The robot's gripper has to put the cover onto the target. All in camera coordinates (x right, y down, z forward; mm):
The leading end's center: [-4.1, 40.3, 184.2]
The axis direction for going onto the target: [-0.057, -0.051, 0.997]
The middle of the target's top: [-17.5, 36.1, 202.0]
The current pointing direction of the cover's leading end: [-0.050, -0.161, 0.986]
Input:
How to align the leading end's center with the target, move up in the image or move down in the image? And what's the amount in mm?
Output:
3 mm up

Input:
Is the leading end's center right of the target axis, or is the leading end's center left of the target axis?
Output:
right

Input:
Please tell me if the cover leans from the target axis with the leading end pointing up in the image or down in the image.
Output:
up
